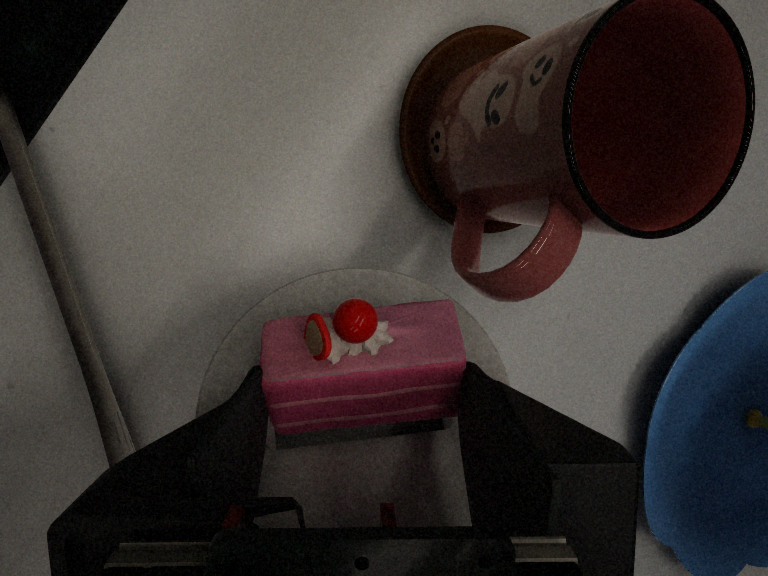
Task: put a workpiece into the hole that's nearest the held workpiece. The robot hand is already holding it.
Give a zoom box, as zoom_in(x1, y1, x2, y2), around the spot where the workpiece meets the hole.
zoom_in(200, 170, 600, 570)
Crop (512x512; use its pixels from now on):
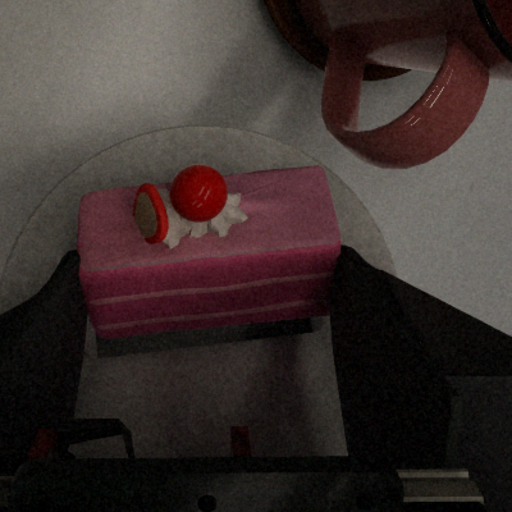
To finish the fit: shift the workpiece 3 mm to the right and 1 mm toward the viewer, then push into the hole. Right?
No. That move goes the wrong way. Swing the workpiece's back end 2.2 degrees to the right and 11.3 degrees toward the viewer, pivoting on its leading end. Move the workpiece 3 mm to the left and 1 mm toward the viewer. Then guide it straight in.
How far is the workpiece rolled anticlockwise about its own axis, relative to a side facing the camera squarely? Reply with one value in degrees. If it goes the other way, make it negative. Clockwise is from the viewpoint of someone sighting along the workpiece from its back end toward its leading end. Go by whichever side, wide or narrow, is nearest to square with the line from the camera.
-2.1
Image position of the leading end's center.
(210, 285)
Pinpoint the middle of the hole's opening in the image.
(199, 294)
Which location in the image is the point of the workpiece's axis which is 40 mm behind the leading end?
(198, 203)
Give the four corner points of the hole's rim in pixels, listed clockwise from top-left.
(78, 262), (305, 231), (327, 329), (82, 367)
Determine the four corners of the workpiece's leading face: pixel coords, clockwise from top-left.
(96, 260), (317, 233), (337, 315), (94, 347)
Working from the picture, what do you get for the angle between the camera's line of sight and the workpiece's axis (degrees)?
29.7 degrees
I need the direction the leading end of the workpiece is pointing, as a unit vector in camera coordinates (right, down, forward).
[0.04, 0.65, 0.76]
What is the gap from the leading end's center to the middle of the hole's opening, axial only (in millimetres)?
4 mm
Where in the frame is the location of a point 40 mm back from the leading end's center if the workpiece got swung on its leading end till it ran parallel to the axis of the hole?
(207, 231)
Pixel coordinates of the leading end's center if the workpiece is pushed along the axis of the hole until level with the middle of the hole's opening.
(211, 289)
